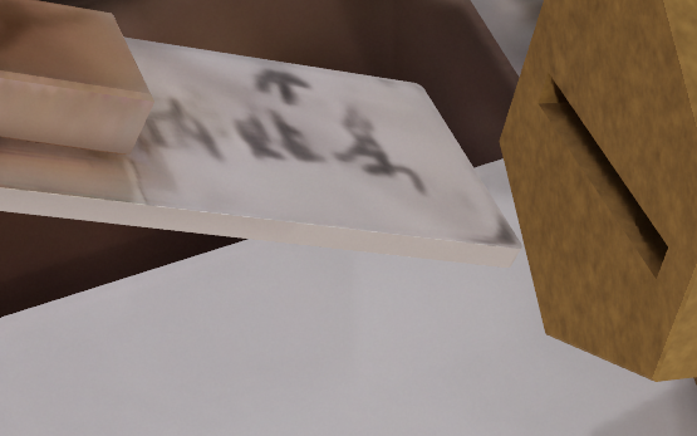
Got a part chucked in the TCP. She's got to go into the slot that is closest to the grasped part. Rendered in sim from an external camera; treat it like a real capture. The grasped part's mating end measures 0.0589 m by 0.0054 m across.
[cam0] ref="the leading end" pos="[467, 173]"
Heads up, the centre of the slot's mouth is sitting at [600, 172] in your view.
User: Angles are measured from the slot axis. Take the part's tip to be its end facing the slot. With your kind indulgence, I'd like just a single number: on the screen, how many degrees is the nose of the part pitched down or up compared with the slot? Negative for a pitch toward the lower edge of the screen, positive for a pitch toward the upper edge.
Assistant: -10°
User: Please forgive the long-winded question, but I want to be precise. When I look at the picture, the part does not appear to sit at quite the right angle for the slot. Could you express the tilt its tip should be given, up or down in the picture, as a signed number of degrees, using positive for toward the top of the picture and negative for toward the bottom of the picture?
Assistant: +10°
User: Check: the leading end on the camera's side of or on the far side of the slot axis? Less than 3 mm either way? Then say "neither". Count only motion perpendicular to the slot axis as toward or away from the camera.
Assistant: neither
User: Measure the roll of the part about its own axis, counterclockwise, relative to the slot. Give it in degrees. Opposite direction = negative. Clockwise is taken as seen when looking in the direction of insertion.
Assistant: 1
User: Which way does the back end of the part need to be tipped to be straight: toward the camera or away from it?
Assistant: The back end needs to be tipped away from the camera.
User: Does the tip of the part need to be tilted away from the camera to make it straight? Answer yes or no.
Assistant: no
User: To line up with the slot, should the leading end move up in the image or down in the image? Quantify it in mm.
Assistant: Down, 1.9 mm
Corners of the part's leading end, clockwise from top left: [423, 84], [525, 249], [513, 268], [413, 103]
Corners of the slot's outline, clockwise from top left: [548, 72], [668, 247], [656, 279], [537, 103]
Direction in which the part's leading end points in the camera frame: [0.83, 0.11, 0.54]
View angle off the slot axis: 60°
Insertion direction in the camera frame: [0.90, -0.07, 0.43]
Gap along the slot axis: 33.2 mm
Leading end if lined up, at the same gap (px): [469, 182]
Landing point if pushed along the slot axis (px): [598, 163]
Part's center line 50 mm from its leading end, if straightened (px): [256, 189]
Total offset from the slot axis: 2.0 mm
